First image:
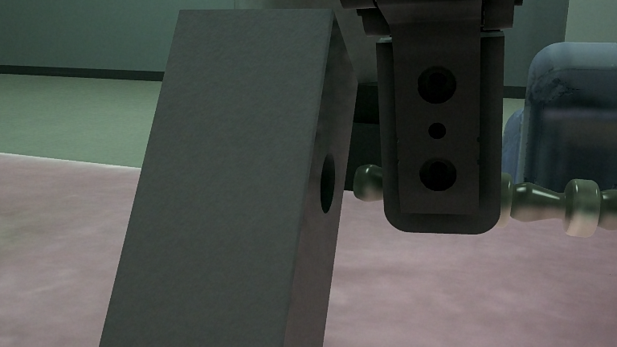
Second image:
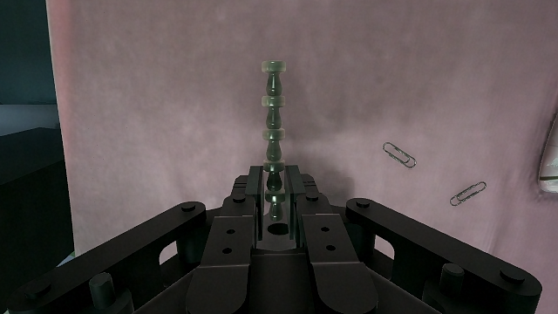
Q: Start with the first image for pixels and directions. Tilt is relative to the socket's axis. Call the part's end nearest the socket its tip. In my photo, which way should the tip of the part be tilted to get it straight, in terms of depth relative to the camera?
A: Away from the camera

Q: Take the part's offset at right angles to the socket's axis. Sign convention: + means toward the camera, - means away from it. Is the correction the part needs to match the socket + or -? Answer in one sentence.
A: The correction is +.

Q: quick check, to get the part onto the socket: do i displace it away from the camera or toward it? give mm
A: toward the camera, 1.8 mm

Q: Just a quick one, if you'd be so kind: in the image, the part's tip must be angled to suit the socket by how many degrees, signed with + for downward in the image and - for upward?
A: +1.7°

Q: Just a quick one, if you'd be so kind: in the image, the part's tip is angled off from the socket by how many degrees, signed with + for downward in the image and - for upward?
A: -1.7°

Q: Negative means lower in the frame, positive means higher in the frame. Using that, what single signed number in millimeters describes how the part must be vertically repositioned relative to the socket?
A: -0.6 mm

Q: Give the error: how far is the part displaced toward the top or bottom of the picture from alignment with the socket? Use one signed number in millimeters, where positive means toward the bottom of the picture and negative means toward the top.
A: -0.6 mm
